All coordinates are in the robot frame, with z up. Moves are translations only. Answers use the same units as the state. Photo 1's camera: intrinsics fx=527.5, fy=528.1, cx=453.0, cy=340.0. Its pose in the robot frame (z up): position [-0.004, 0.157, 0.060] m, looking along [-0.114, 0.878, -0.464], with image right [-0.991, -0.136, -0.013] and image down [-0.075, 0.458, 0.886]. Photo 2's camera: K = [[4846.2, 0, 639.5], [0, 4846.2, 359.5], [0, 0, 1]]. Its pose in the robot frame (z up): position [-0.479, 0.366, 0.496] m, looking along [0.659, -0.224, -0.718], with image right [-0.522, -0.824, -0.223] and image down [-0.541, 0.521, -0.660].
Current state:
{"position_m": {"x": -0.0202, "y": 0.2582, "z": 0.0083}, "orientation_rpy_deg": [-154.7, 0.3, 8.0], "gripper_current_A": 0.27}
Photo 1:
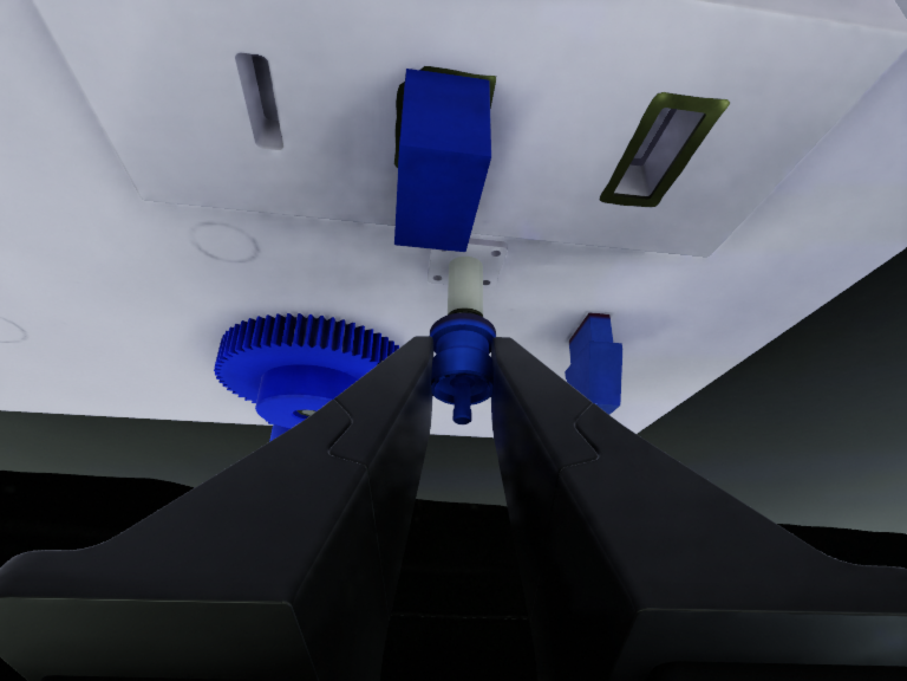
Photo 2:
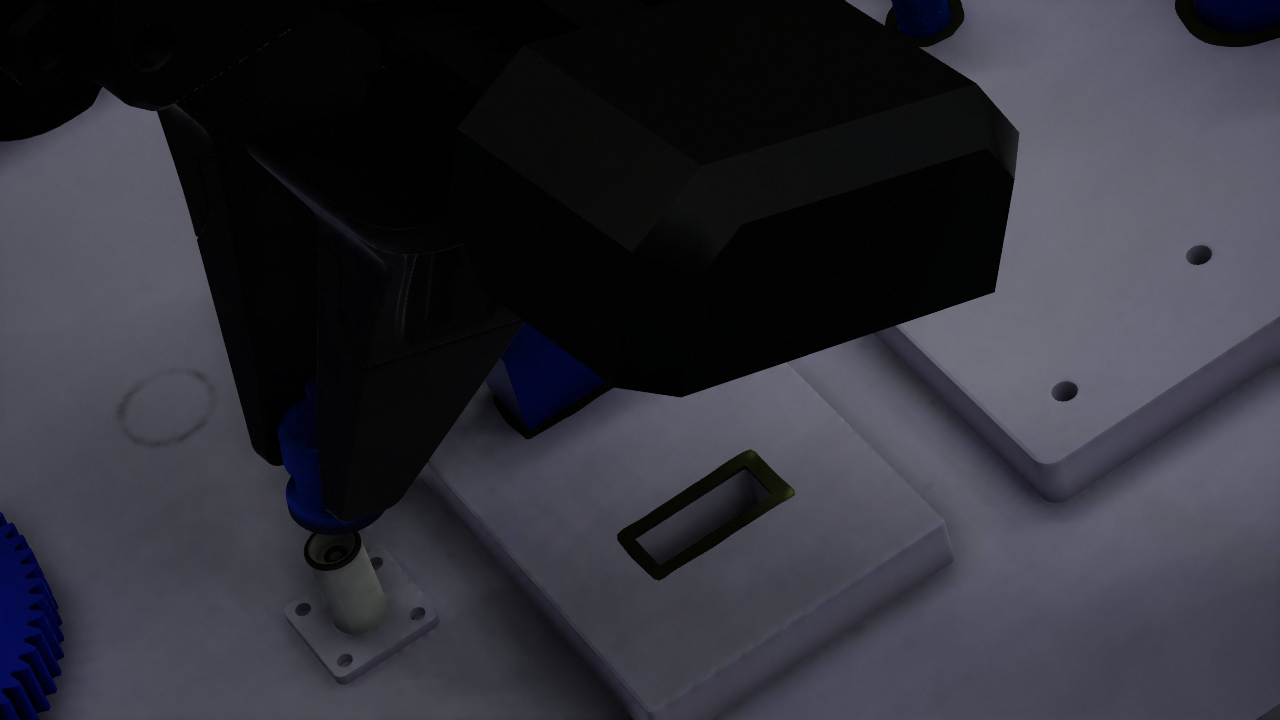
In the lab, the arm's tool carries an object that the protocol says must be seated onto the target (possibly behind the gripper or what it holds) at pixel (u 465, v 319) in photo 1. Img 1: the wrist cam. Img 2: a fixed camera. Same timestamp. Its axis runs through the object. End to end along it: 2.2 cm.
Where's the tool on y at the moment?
0.2582

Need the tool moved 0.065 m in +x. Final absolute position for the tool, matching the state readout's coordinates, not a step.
{"x": 0.0448, "y": 0.2582, "z": 0.0083}
